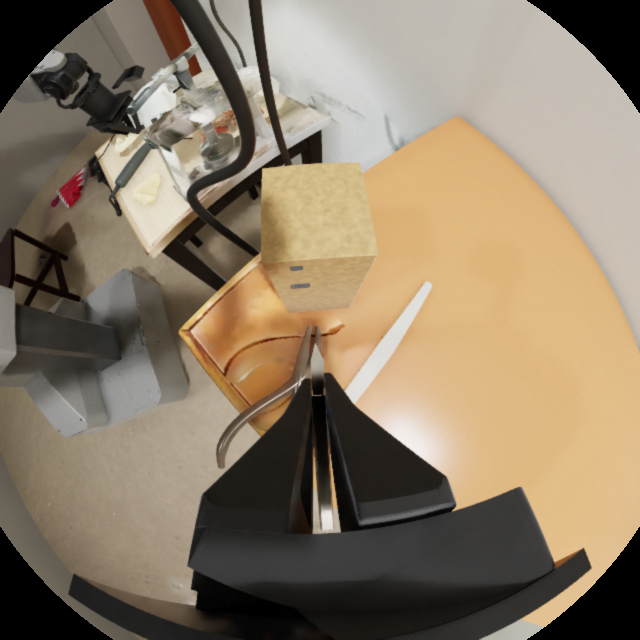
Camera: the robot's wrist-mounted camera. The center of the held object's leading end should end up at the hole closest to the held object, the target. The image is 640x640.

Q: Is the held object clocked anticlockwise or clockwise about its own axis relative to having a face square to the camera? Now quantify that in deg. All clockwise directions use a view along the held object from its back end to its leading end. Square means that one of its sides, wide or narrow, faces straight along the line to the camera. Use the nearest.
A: Can't tell exactly from this view: somewhere between 27° clockwise and 4° anticlockwise. A closer look or another angle would help.

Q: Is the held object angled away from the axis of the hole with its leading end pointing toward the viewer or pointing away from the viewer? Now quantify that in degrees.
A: Toward, 2°

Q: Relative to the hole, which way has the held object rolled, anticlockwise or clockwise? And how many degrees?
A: Can't tell exactly from this view: probably between 12° clockwise and 19° anticlockwise. A closer look or another angle would help.

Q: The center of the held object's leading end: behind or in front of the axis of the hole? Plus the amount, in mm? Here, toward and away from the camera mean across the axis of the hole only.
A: Behind, 0.3 mm

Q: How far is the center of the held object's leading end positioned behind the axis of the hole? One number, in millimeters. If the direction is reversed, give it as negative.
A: 0.3

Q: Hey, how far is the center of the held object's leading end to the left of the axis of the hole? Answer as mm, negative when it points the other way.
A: -4.9

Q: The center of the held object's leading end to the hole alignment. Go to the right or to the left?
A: Left

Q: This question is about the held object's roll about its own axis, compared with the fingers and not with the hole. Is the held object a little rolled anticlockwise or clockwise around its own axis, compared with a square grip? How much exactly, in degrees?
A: Unclear from this view: probably between 33° clockwise and 2° clockwise. I'd look again from closer, or from another side.

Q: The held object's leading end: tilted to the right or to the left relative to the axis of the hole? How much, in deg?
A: Right, 1°
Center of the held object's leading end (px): [315, 342]
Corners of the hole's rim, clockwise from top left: [291, 285], [308, 283], [309, 287], [292, 288]
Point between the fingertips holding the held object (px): [317, 386]
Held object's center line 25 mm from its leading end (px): [318, 397]
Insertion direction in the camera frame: [-0.08, -0.98, 0.17]
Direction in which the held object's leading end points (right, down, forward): [-0.06, -0.99, 0.14]
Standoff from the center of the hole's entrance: 27.4 mm
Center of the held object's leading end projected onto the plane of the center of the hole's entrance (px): [310, 285]
